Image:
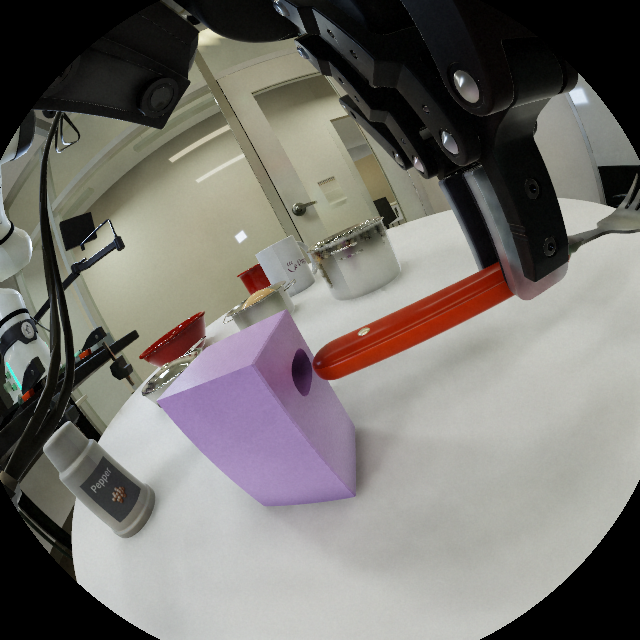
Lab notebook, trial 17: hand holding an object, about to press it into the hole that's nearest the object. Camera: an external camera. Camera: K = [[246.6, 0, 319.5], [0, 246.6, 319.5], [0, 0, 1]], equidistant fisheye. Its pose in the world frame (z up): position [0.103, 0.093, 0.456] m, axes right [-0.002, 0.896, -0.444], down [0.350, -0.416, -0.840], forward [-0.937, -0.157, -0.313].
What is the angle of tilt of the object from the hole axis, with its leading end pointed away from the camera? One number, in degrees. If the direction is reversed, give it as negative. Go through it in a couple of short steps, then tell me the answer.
If it were straight, the object would be seen about 71° from end-on
It's seen about 67° from end-on
Its rear end leans 71 - 67 = 4° toward the camera, so its leading end points away from the camera
Answer: 4
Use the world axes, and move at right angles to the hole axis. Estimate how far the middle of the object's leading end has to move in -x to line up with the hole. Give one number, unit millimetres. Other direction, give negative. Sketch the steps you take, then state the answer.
Move down in the image ≈ -0.2 mm, along [0.48, -0.04, -0.88]
Move away from the camera ≈ -5.1 mm, along [-0.87, 0.08, -0.48]
x: -0.2 × 0.48 + -5.1 × -0.87 = 4.3 mm
Answer: -4.3
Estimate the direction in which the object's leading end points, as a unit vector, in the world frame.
[-0.14, -0.99, -0.05]
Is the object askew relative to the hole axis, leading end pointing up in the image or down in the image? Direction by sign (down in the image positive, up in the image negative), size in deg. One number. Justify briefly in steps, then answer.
Leading end at (314, 367)
50 mm back along its center line: (458, 304)
If it were straight, that would be at (457, 308)
The difference has a component of 3.3 px up in the image
At about 3.26 px/mm, that's 3.3 / 3.26 = 1.0 mm
Its rear end leans asin(1.0 / 50) = 1° that way, so its leading end points down in the image
Answer: 1
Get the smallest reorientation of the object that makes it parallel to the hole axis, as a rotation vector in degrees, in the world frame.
[-3, 0, 3]
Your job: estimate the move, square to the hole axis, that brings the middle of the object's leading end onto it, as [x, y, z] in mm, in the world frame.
[4.4, -0.4, 2.7]
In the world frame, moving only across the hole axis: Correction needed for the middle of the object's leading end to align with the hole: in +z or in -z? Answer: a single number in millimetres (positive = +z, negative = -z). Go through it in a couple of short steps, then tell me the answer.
Move down in the image ≈ -0.2 mm, along [0.48, -0.04, -0.88]
Move away from the camera ≈ -5.1 mm, along [-0.87, 0.08, -0.48]
z: -0.2 × -0.88 + -5.1 × -0.48 = 2.6 mm
Answer: 2.6
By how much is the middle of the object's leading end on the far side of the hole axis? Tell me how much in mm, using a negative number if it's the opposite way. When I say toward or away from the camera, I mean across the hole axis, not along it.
5.1
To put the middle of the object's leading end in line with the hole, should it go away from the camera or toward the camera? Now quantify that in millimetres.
Toward, 5.1 mm
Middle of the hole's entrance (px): (302, 370)
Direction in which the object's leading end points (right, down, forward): [-0.86, 0.40, 0.30]
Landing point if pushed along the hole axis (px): (308, 369)
